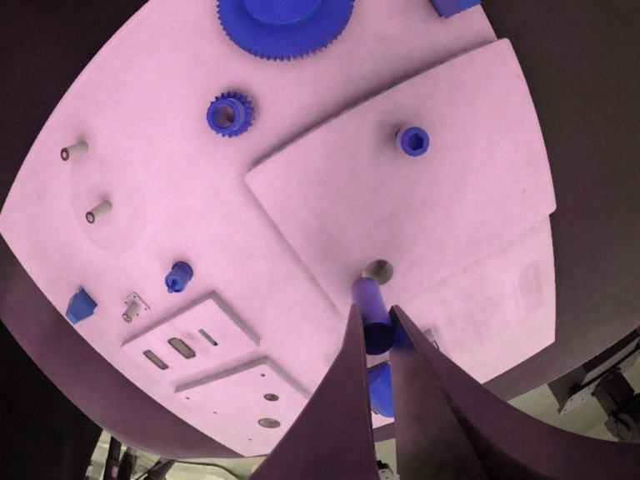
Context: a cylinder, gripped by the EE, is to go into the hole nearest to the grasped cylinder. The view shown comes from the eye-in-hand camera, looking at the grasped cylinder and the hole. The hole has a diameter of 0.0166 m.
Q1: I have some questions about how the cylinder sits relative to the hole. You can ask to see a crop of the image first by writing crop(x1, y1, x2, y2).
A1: crop(270, 210, 440, 380)
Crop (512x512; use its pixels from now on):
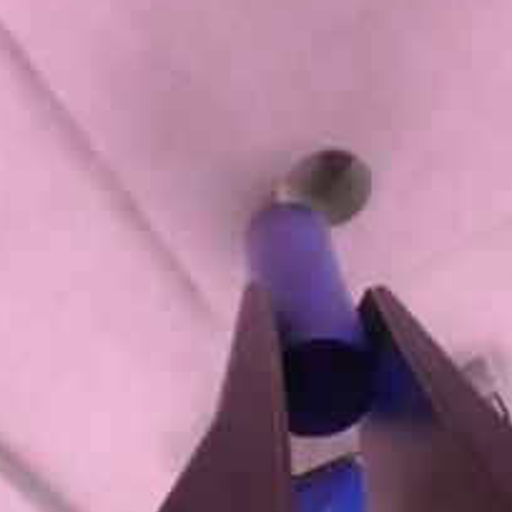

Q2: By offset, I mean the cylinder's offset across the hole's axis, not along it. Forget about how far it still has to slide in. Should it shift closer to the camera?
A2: Yes

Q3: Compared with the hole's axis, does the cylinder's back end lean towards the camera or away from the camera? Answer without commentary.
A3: towards

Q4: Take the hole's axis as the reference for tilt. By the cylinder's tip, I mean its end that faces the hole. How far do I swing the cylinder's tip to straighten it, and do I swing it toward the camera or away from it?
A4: 13°, toward the camera

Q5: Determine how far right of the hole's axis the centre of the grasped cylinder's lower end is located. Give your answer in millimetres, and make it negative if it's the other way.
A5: -9.5

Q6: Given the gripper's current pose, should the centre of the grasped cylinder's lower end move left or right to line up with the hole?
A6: right

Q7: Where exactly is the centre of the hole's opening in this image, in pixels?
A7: (325, 190)

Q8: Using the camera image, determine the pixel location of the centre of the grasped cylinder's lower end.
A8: (285, 242)

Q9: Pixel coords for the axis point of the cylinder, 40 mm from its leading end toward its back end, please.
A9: (312, 357)

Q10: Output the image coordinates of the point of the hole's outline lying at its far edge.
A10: (335, 226)

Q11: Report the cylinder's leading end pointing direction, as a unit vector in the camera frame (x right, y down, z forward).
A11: [0.05, -0.24, 0.97]

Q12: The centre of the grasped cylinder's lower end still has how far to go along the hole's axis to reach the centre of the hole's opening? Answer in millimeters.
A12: 4.9 mm

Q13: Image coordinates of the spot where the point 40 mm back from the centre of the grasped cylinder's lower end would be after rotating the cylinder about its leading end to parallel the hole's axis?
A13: (323, 404)

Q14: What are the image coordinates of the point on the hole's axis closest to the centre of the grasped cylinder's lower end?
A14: (330, 205)

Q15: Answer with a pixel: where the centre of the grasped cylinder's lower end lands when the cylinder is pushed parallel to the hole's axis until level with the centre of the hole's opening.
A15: (282, 226)
